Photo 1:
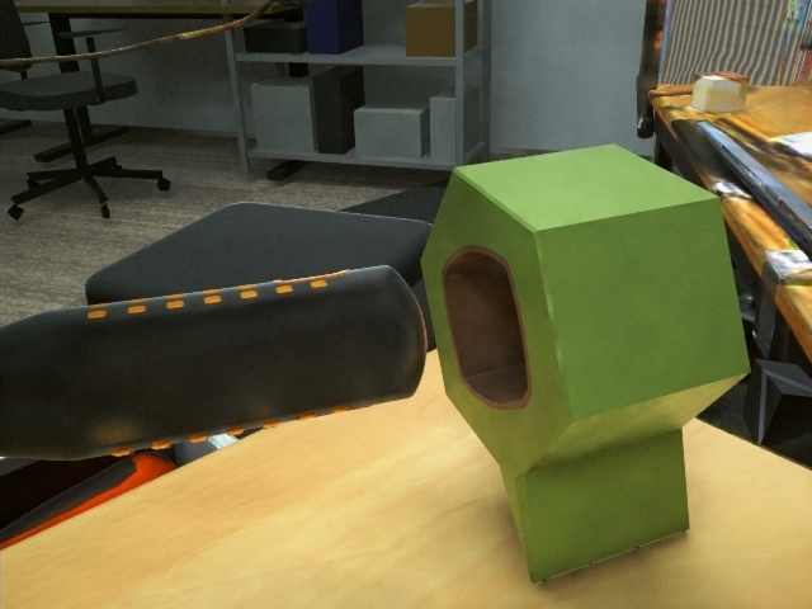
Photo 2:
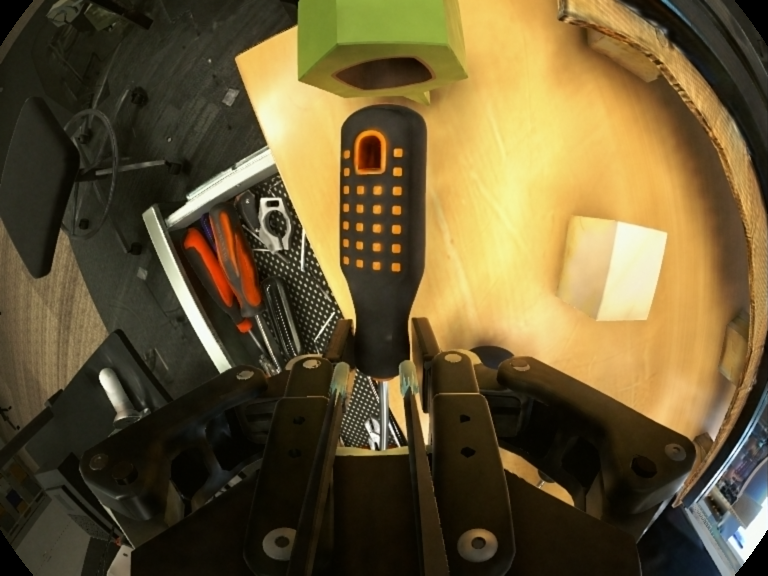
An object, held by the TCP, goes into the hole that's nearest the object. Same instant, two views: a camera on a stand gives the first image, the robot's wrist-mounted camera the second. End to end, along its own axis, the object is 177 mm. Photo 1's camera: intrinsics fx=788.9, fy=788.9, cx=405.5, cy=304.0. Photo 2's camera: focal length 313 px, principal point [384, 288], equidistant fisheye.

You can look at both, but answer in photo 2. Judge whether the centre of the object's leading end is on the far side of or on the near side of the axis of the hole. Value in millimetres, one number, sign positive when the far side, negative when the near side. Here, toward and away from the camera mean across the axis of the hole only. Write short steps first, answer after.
Photo 2: leading end at [386, 104], hole at [385, 75]
Photo 1: leading end at [421, 328], hole at [482, 327]
Let g be the gap along the axis, d the offset away from photo 2's camera, and s the offset to the right in photo 2
s ≈ -0.4 mm
In photo 2 it looks 11.4 mm out along the axis: 0.93 g + 0.37 d = 11.4
In photo 1 it looks -2.5 mm across the axis (down is positive): 0.88 d + 0.48 s = -2.5
Solving: g = 13.3 mm, d = -2.6 mm
Answer: -2.6
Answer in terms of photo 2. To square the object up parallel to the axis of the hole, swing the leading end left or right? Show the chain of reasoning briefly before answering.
Leading end at [386, 104]
50 mm back along its center line: [385, 237]
If it were straight, that would be at [393, 237]
The difference has a component of 8.3 px left
At about 2.7 px/mm, that's 8.3 / 2.7 = 3.1 mm
Its tail end leans asin(3.1 / 50) = 4° that way, so its leading end points right
Answer: left
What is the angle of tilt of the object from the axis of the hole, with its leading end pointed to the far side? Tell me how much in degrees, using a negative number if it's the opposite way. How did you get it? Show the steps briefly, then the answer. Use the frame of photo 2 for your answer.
If it were straight, the object would be seen about 74° from end-on
It's seen about 73° from end-on
Its tail end leans 74 - 73 = 1° to the near side, so its leading end points to the far side
Answer: +1
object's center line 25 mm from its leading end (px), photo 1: [296, 349]
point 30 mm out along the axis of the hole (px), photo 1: [342, 359]
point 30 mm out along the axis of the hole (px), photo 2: [389, 148]
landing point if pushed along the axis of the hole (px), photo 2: [384, 72]
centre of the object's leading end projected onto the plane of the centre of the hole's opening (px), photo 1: [481, 314]
